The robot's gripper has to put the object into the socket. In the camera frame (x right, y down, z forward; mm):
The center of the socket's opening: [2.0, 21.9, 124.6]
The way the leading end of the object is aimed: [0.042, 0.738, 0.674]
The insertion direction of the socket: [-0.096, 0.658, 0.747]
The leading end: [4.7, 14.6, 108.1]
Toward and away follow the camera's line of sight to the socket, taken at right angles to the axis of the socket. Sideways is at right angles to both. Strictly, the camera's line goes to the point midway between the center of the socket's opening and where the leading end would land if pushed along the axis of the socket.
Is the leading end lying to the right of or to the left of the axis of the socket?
right
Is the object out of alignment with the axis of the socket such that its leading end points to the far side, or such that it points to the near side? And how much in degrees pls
near side, 5°
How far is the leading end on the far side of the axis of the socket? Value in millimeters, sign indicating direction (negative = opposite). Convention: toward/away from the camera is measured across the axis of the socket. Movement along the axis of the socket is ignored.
-5.1
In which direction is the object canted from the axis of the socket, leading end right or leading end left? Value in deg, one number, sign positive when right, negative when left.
9
